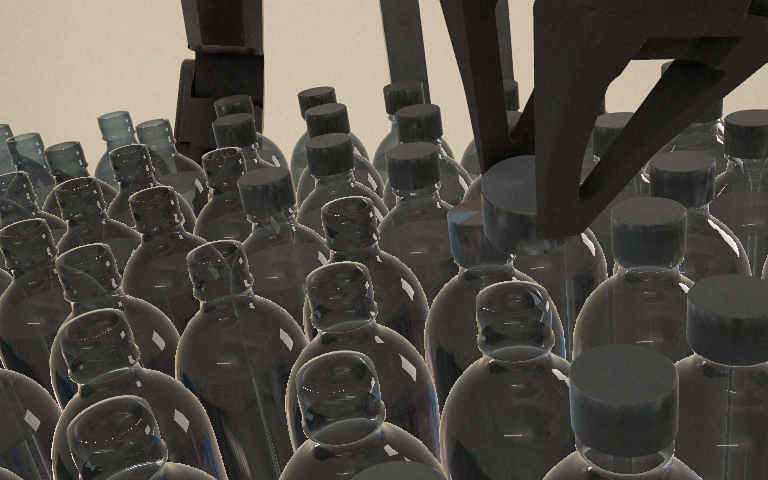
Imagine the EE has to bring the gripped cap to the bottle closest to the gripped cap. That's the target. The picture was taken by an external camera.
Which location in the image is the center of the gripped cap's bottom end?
(528, 224)
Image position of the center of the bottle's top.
(512, 297)
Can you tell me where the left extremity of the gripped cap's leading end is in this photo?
(483, 227)
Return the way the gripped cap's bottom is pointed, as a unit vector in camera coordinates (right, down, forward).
[0.15, 0.73, 0.66]
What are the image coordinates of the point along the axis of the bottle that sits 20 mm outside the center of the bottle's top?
(507, 244)
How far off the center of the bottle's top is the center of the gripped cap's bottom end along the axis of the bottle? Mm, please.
29.2 mm
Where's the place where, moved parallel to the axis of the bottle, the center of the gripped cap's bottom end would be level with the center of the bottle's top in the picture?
(534, 305)
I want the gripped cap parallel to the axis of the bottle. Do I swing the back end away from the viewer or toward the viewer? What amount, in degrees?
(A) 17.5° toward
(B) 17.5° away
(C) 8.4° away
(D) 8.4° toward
B
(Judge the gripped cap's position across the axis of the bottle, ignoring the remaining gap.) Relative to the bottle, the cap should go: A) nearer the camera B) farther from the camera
B
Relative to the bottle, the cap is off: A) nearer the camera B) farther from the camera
A
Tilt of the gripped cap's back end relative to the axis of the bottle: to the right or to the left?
Right
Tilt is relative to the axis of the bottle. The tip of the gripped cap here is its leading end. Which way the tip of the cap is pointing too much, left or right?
It points too much to the left.
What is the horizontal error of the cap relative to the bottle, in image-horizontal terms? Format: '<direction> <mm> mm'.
right 7.0 mm
